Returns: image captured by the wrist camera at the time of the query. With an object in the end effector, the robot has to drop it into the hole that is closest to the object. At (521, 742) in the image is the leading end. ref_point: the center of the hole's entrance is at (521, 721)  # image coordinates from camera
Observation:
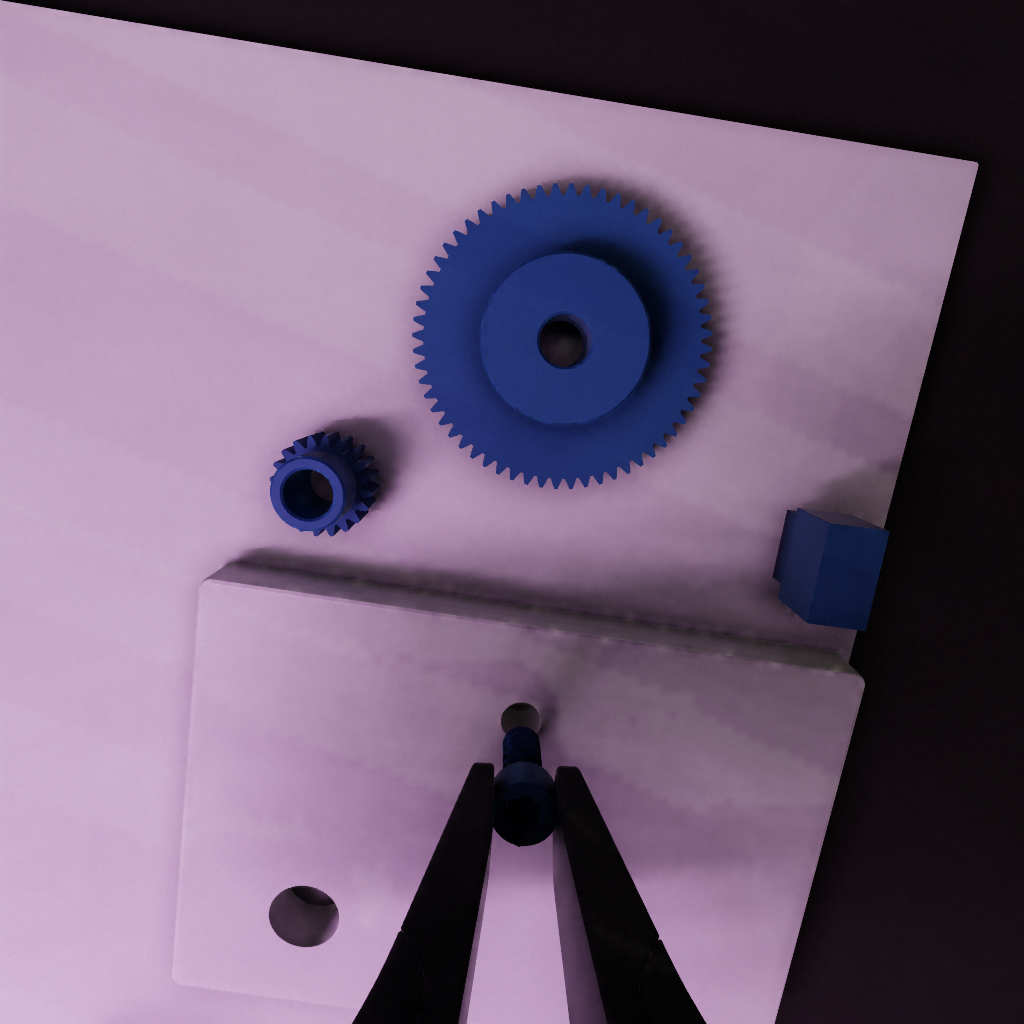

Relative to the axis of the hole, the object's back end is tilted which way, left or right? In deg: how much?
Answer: Right, 1°
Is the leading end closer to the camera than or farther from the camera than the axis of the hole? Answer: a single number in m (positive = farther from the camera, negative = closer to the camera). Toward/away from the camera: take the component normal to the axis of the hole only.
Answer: 0.0030
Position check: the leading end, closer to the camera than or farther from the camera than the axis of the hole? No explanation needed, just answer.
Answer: Farther
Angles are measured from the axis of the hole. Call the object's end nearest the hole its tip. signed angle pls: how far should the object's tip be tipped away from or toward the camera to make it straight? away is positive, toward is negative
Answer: -3°
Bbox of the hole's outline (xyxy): [501, 703, 541, 739]
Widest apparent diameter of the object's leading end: 37 px
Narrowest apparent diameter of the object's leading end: 35 px
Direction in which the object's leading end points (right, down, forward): [0.00, -0.14, 0.99]
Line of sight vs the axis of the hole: 28°
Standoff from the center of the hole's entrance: 0.0040 m
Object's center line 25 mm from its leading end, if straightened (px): (521, 810)
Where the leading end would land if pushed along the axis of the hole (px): (521, 733)
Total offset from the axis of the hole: 0.0030 m
